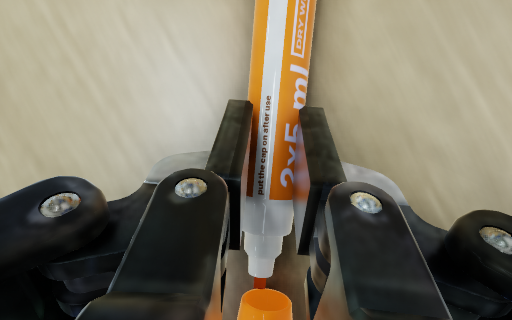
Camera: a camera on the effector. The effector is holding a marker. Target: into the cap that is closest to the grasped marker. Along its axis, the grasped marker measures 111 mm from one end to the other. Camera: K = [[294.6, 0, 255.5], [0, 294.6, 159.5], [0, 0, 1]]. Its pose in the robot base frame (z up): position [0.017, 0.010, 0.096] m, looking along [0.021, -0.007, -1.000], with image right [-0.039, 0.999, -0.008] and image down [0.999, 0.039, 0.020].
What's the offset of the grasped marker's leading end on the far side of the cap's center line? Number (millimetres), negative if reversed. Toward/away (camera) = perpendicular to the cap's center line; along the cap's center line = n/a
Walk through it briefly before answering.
Leading end at (258, 291), cap at (266, 299)
Gap along the axis ≈ 1.3 mm
Pushed straight in, it lands at (258, 295)
Its miss has a component of 3.1 px away from the camera
Scale that way ≈ 1.61 px/mm
Offset = 3.1 / 1.61 = 1.9 mm
=> 1.9
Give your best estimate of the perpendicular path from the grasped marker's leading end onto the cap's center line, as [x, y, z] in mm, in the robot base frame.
[0.1, 2.6, 2.0]
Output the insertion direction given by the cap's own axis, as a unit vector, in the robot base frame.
[1.00, -0.05, 0.00]
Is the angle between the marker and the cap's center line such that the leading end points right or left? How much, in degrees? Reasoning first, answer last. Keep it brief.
Leading end at (258, 291)
50 mm back along its center line: (273, 127)
If it were straight, that would be at (273, 127)
The difference has a component of 0.4 px right
At about 3.33 px/mm, that's 0.4 / 3.33 = 0.1 mm
Its rear end leans asin(0.1 / 50) = 0° that way
=> 0°
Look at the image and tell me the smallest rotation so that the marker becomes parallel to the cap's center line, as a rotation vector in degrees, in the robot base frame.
[0, 0, 0]
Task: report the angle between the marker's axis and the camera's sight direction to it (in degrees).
65
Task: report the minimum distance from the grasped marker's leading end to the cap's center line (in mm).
3.3
